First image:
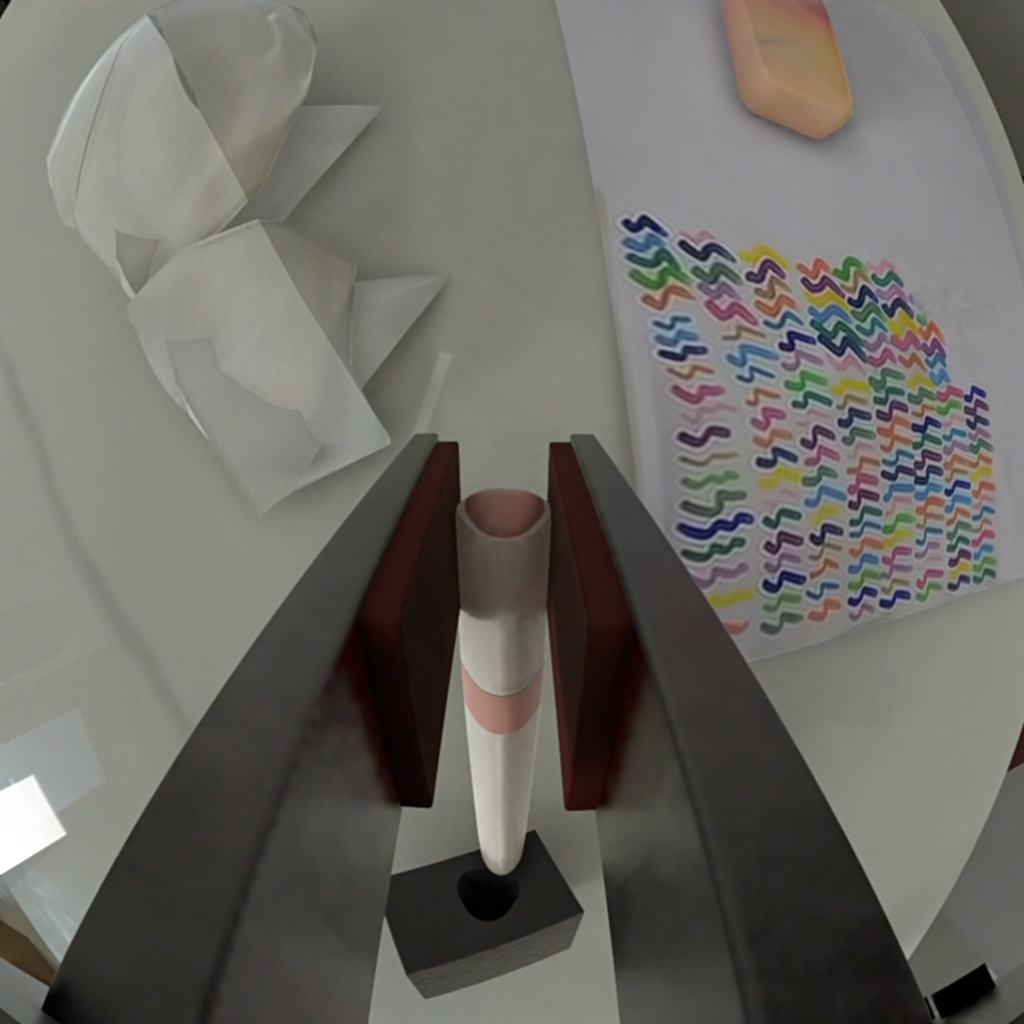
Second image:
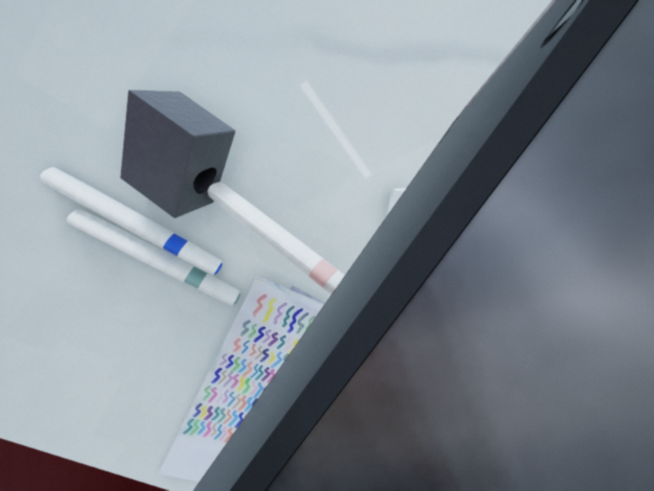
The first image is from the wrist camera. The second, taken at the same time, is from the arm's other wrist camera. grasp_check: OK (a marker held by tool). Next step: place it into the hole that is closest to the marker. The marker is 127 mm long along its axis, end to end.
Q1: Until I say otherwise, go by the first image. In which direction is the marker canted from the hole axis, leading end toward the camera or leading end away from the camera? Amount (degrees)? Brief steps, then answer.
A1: If it were straight, the marker would be seen about 26° from end-on
It's seen about 19° from end-on
Its rear end leans 26 - 19 = 7° toward the camera, so its leading end points away from the camera
Answer: 7° away
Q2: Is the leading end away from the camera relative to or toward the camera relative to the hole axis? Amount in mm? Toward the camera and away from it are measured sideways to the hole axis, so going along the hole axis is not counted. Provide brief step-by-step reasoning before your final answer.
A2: The first image: leading end at (501, 856), hole at (488, 892)
The second image: leading end at (214, 189), hole at (204, 180)
Let g be the gap along the axis, d the offset away from the first image's camera, and s the offset to the right in the first image
s ≈ 4.5 mm
In the first image it looks 11.5 mm out along the axis: 0.37 g + 0.93 d - 0.03 s = 11.5
In the second image it looks 7.4 mm out along the axis: 0.87 g + 0.47 d + 0.13 s = 7.4
Solving: g = 1.4 mm, d = 12.0 mm
Answer: 12.0 mm away
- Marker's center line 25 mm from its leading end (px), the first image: (501, 827)
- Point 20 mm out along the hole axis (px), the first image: (486, 866)
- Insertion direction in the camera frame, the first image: [-0.01, 0.90, 0.43]
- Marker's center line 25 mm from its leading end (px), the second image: (242, 210)
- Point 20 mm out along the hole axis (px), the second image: (230, 199)
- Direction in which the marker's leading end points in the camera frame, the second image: [-0.78, -0.59, 0.20]
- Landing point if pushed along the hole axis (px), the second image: (212, 188)
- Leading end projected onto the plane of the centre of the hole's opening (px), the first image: (501, 858)
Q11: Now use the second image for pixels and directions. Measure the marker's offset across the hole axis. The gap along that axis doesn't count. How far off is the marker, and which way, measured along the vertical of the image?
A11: 1.0 mm toward the bottom
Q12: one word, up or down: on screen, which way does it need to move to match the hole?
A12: up
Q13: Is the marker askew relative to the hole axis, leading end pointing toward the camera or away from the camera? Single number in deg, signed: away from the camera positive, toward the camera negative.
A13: 6
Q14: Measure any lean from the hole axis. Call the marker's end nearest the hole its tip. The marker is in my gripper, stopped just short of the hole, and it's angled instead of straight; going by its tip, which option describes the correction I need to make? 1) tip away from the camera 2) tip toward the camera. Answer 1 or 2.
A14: 2
